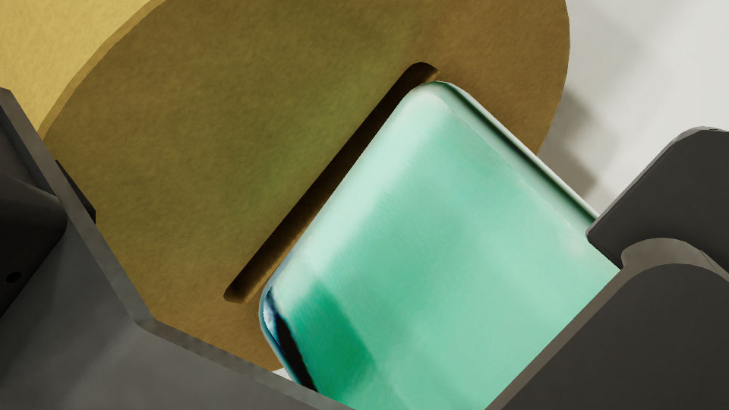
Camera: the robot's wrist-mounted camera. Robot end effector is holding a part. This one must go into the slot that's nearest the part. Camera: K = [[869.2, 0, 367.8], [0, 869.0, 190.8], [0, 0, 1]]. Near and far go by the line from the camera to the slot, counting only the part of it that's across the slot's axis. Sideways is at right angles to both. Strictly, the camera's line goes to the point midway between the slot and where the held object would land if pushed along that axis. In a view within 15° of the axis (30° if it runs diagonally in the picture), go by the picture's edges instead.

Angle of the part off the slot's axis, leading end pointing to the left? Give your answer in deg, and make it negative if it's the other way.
2

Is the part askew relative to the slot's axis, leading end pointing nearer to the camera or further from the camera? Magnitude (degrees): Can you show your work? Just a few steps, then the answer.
Leading end at [338, 194]
50 mm back along its center line: [455, 337]
If it were straight, that would be at [450, 345]
The difference has a component of 3.4 px nearer to the camera
At about 1.86 px/mm, that's 3.4 / 1.86 = 1.8 mm
Its tail end leans asin(1.8 / 50) = 2° that way, so its leading end points further from the camera
Final answer: further, 2°

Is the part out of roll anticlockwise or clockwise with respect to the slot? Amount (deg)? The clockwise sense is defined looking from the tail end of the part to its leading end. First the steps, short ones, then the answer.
Across its leading end, its midline runs from [264, 294] to [419, 84]
Matched to the slot, that would run from [261, 294] to [421, 85]
So it's rolled about 2° anticlockwise
Final answer: anticlockwise, 2°

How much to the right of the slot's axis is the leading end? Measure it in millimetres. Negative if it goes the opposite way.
2.1

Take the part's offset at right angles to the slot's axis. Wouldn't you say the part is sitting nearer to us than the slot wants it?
Yes

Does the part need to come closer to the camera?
No.
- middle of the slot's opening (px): [324, 189]
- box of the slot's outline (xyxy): [226, 62, 437, 303]

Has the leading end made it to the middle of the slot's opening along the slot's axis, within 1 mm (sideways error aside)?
no
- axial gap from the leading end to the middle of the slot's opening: 4.7 mm
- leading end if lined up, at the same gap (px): [333, 202]
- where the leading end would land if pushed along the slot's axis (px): [329, 181]
